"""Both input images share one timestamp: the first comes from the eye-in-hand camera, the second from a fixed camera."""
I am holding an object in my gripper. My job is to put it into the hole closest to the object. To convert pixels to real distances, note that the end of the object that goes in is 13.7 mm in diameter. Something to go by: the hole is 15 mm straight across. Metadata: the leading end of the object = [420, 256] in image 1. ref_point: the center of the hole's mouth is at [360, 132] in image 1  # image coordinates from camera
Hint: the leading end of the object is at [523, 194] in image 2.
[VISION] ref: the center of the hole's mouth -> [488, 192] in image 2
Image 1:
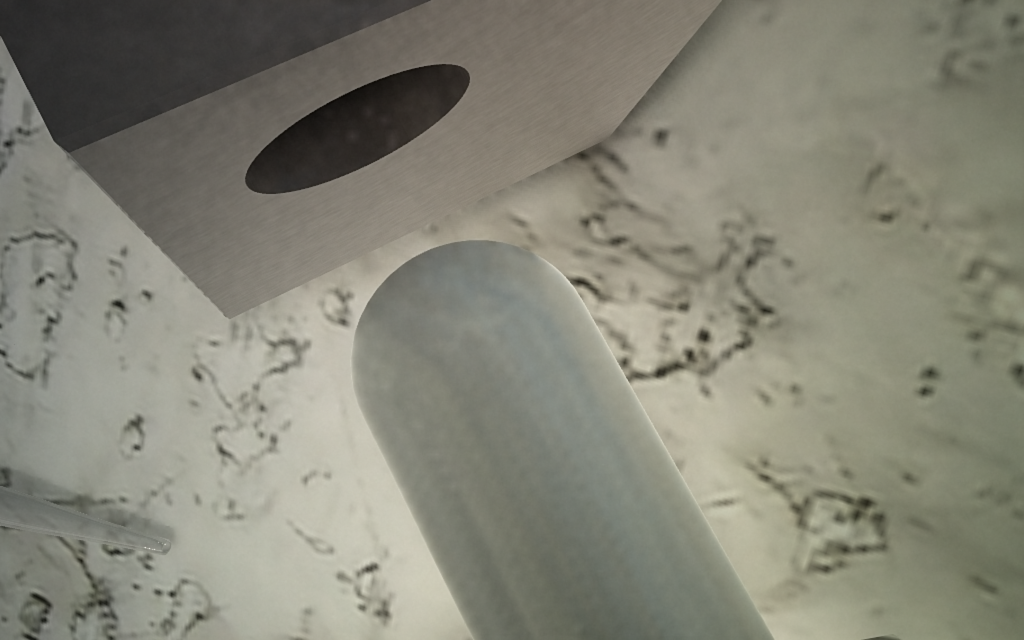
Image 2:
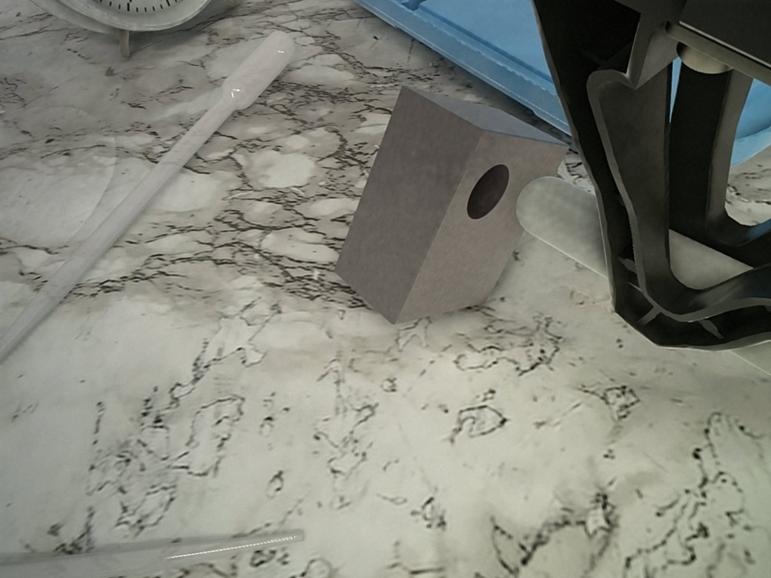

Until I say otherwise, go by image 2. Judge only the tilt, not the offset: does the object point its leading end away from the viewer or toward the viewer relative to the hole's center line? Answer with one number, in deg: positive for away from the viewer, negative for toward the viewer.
1

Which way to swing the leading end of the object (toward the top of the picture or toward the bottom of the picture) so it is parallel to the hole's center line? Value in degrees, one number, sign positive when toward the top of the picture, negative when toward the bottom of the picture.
3

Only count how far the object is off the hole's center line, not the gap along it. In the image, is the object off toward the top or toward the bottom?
Top

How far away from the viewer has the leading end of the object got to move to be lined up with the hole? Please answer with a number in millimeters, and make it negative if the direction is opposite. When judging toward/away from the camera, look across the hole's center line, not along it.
2

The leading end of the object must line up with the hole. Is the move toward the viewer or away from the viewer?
away
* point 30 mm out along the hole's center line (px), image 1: [591, 575]
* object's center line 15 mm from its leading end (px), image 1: [547, 497]
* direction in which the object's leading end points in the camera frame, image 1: [-0.47, -0.88, 0.10]
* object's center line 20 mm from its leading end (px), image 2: [599, 234]
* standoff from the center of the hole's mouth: 9 mm
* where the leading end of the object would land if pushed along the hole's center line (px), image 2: [493, 177]
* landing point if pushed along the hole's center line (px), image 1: [346, 115]

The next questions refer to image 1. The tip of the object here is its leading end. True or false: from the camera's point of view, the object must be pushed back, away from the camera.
True
